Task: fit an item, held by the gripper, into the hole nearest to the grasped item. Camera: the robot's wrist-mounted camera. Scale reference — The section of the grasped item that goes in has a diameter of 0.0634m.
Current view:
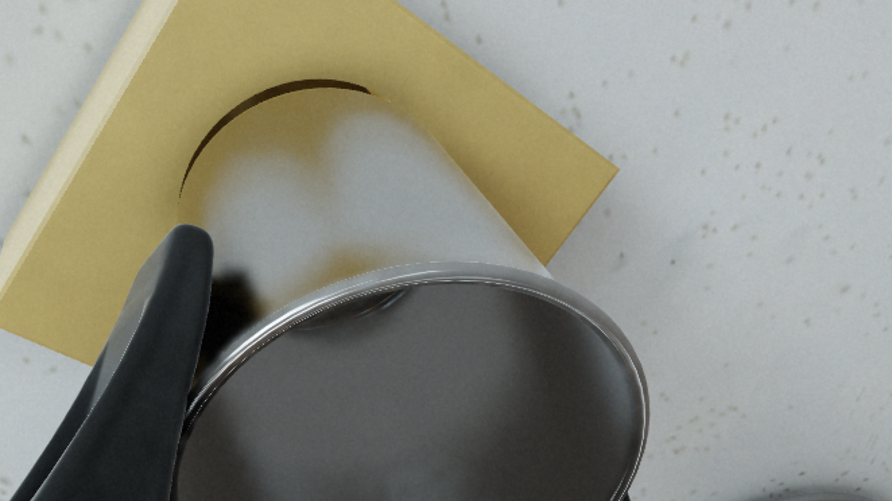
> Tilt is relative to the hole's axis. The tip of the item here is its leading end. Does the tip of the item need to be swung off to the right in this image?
No.

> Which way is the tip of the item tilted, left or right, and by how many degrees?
Right, 5 degrees

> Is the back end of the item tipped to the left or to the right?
left

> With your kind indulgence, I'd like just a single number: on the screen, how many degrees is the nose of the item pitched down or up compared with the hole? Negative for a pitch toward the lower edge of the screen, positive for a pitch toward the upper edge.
+6°

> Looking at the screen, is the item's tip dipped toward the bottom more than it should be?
No

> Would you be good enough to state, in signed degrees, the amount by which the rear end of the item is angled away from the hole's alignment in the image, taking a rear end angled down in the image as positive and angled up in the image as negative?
+6°

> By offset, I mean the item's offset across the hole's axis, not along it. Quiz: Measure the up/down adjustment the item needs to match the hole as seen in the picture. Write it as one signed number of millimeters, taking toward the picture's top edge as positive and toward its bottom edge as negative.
-3.6 mm

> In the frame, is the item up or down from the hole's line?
It's up from the line in the frame.

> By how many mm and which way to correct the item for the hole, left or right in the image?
2.0 mm right
